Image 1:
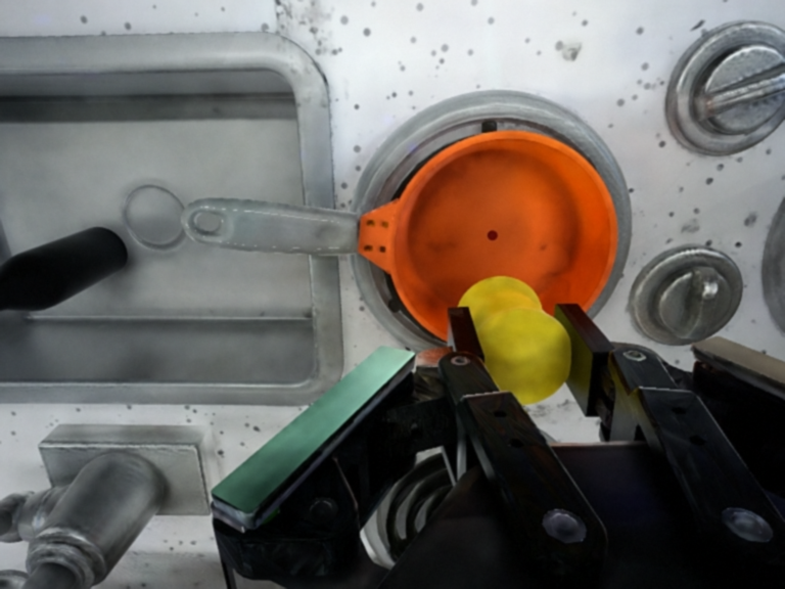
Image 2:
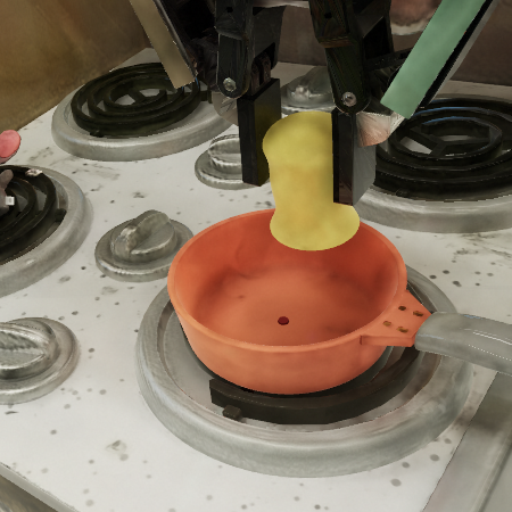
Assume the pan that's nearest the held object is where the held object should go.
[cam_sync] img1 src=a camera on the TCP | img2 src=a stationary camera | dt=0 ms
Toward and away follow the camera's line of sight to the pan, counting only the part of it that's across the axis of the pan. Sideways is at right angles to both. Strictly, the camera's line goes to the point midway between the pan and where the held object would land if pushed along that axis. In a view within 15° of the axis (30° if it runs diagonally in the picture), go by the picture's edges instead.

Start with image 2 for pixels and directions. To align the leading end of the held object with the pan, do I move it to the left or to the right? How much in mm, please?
left, 13 mm

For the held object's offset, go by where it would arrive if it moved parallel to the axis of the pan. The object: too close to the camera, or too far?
Too far

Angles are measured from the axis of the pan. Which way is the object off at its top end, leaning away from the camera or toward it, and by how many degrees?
Toward the camera, 5°

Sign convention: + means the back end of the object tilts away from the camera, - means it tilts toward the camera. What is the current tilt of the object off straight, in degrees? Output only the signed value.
-5
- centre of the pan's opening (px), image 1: (500, 249)
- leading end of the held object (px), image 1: (498, 317)
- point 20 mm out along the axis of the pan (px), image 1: (511, 264)
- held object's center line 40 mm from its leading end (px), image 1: (520, 358)
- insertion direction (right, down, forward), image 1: [0.03, -0.35, 0.94]
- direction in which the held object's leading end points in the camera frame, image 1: [0.04, -0.27, 0.96]
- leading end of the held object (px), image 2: (314, 223)
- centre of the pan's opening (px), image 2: (281, 272)
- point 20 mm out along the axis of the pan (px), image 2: (278, 229)
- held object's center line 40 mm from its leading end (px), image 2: (307, 140)
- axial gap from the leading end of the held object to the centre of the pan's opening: 6 mm
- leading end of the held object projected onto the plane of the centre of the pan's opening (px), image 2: (314, 236)
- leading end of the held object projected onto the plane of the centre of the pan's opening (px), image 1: (495, 311)
